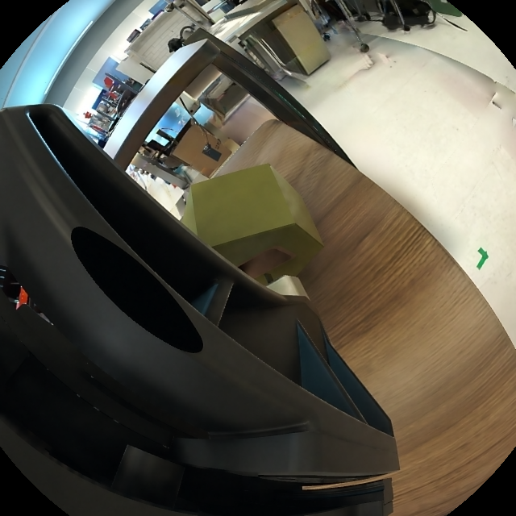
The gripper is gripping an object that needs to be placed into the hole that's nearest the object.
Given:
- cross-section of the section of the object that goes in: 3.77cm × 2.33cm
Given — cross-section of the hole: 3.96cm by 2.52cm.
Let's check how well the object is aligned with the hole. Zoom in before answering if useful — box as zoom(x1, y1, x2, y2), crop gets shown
zoom(170, 180, 320, 330)
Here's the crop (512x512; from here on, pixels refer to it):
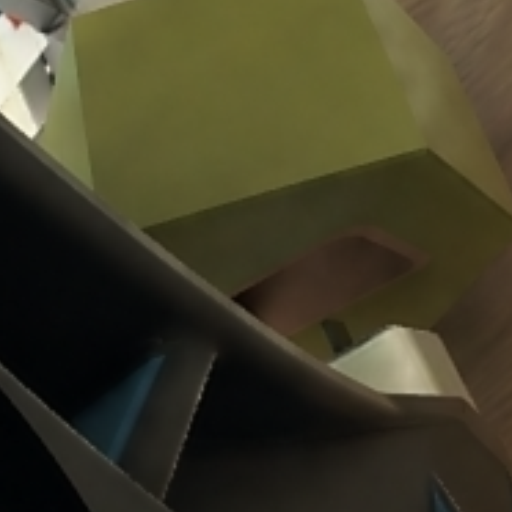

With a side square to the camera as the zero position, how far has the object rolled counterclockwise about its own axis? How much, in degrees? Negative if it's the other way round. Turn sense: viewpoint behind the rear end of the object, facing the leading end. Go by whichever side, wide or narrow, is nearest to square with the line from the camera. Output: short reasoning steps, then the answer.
Across its leading end, its midline runs from [273, 361] to [335, 319]
Square to the camera, that would run from [266, 358] to [341, 323]
So it's rolled about 28° counterclockwise
Final answer: 28

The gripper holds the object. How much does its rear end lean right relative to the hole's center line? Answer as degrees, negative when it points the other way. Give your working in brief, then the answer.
Leading end at [303, 341]
10 mm back along its center line: [328, 392]
If it were straight, that would be at [319, 396]
The difference has a component of 9.0 px right
At about 6.07 px/mm, that's 9.0 / 6.07 = 1.5 mm
Its rear end leans asin(1.5 / 10) = 9° that way, so its leading end points left
Final answer: 9

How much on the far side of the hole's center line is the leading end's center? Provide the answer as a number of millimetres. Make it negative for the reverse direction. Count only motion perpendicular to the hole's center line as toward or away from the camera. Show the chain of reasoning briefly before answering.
Leading end at [303, 341], hole at [294, 299]
Gap along the axis ≈ 7.7 mm
Pushed straight in, it lands at [291, 300]
Its miss has a component of 0.3 px to the near side
Scale that way ≈ 2.08 px/mm
Offset = 0.3 / 2.08 = 0.1 mm
Final answer: -0.1

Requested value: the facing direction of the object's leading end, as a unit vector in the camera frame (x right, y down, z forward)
[-0.40, -0.82, 0.41]
